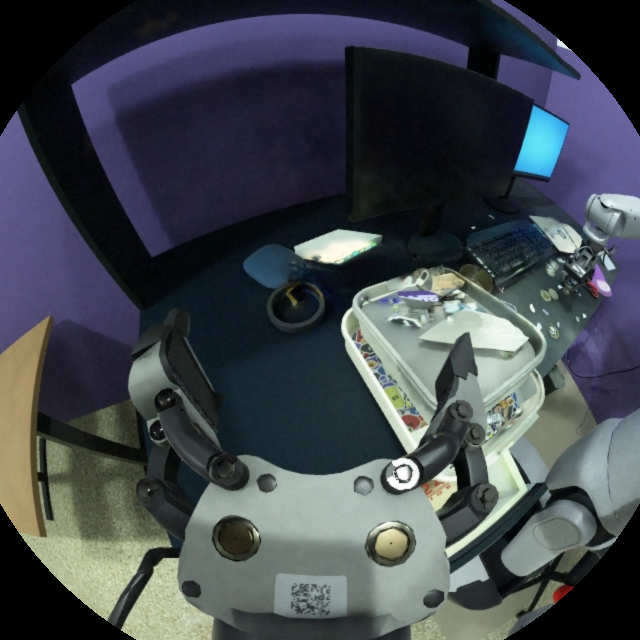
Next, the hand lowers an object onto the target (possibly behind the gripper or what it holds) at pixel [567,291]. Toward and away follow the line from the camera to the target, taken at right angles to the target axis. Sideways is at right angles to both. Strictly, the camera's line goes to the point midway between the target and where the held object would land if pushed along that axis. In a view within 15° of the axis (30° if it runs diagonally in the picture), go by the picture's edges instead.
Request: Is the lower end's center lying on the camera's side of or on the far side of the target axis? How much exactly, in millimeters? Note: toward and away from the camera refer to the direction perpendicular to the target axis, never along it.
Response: Can't tell exactly from this view: probably between 4 mm to the camera's side and 26 mm to the far side. I'd look again from closer, or from another side.
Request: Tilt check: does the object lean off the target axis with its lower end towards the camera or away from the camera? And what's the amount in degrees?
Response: Away, 1 degree
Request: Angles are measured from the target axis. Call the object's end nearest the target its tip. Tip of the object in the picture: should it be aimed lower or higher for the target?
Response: higher
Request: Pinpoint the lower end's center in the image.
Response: (569, 287)
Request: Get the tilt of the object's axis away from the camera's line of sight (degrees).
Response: 64 degrees
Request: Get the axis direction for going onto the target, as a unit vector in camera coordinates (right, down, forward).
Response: [0.05, 0.56, 0.83]
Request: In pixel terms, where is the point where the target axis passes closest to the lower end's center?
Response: (568, 289)
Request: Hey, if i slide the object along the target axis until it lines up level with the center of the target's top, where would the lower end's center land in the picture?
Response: (568, 288)
